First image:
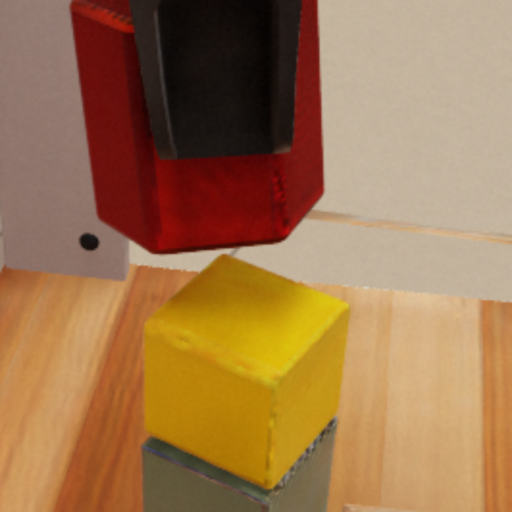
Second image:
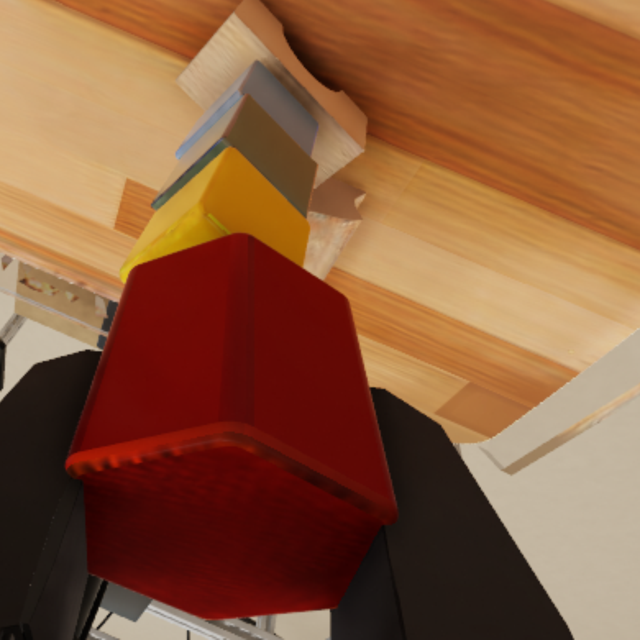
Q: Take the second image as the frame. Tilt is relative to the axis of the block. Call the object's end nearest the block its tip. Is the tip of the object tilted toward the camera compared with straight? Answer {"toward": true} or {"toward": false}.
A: {"toward": false}
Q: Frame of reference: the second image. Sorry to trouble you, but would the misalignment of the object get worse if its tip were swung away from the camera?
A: Yes
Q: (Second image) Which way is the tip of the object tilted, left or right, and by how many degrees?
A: Left, 9 degrees
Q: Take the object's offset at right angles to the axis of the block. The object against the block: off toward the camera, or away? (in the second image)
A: toward the camera
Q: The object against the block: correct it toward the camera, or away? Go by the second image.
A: away
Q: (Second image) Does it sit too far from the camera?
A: No.
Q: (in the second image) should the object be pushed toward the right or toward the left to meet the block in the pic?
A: toward the left
